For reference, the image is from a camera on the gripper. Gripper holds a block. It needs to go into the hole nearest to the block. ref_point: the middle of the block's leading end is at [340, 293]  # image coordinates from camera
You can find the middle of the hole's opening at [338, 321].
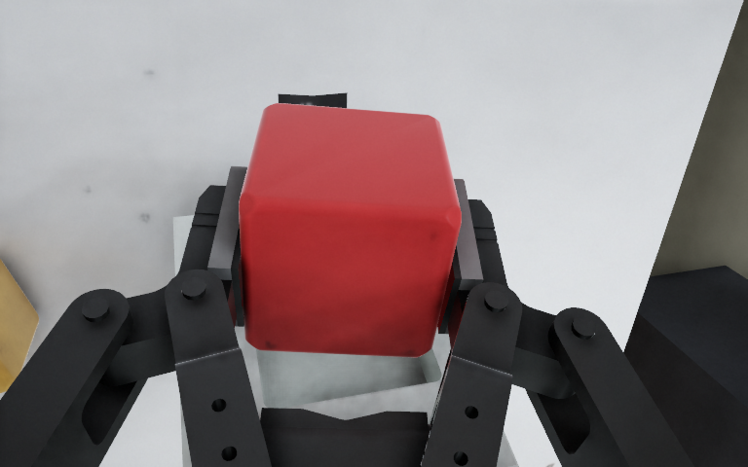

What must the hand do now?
Tilt the block's tail end 7° toward the camera, pivoting on its leading end. Twist it 14° counterclockwise, as seen from its tail end. Move the block 4 mm away from the camera. Then push it straight in.
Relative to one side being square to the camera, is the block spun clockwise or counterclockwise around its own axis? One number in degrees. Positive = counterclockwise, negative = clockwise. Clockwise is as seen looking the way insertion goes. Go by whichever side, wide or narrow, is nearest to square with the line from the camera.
+2
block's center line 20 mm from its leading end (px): [345, 239]
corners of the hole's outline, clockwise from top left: [244, 269], [396, 252], [444, 380], [264, 410]
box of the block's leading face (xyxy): [245, 237, 430, 361]
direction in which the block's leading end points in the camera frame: [-0.10, 0.78, 0.61]
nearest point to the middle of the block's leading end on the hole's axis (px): [343, 283]
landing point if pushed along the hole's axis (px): [336, 332]
